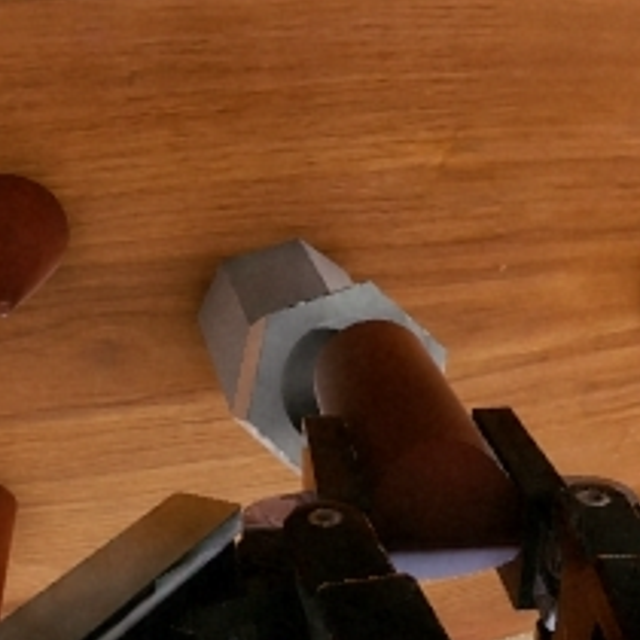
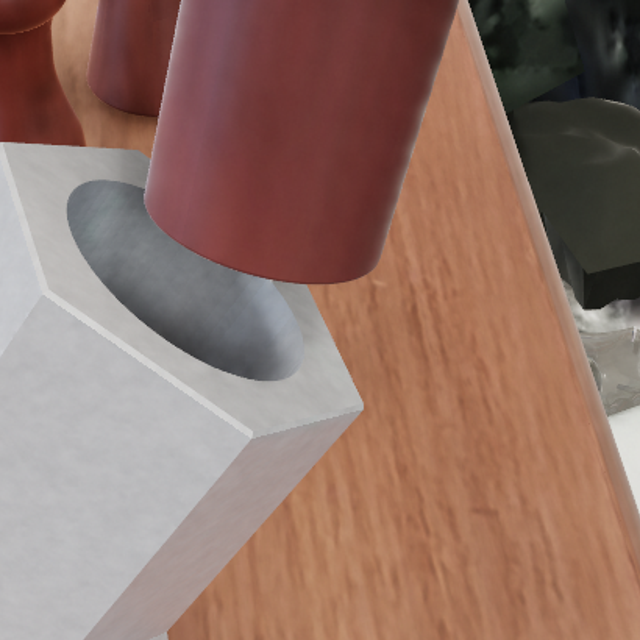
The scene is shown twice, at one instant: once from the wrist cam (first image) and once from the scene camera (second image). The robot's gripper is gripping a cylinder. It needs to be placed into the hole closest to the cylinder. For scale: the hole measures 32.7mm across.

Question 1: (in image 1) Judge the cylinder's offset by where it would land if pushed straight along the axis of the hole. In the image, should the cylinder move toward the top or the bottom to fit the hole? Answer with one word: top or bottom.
bottom
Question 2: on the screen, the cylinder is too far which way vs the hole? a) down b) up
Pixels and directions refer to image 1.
b
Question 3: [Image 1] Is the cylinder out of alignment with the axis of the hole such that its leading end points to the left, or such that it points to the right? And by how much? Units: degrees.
3° right
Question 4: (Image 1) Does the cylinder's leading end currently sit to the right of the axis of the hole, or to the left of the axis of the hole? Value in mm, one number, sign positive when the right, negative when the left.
3
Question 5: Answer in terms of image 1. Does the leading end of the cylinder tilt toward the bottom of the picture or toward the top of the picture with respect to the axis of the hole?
Up
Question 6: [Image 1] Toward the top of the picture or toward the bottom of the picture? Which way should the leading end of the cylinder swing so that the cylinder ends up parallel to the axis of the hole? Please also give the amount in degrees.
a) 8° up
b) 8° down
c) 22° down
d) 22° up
c
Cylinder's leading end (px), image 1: (372, 376)
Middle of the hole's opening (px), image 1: (349, 386)
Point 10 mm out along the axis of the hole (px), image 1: (358, 385)
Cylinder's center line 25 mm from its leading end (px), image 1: (391, 419)
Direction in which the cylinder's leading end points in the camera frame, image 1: [0.01, -0.25, 0.97]
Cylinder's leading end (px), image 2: (263, 226)
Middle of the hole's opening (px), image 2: (190, 278)
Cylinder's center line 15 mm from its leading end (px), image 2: (296, 94)
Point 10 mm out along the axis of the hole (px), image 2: (239, 213)
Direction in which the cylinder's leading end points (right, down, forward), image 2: [-0.26, 0.76, 0.60]
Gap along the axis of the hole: 11 mm
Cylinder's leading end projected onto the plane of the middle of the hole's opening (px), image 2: (206, 301)
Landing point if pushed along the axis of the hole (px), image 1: (361, 376)
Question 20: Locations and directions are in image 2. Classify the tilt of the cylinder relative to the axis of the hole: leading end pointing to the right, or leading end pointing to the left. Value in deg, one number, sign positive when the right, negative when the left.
22
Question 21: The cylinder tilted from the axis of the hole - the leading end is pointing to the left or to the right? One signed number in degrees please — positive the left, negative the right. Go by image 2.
-22
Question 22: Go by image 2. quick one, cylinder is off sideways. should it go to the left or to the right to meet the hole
to the left
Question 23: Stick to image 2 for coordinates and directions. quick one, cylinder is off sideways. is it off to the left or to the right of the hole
to the right
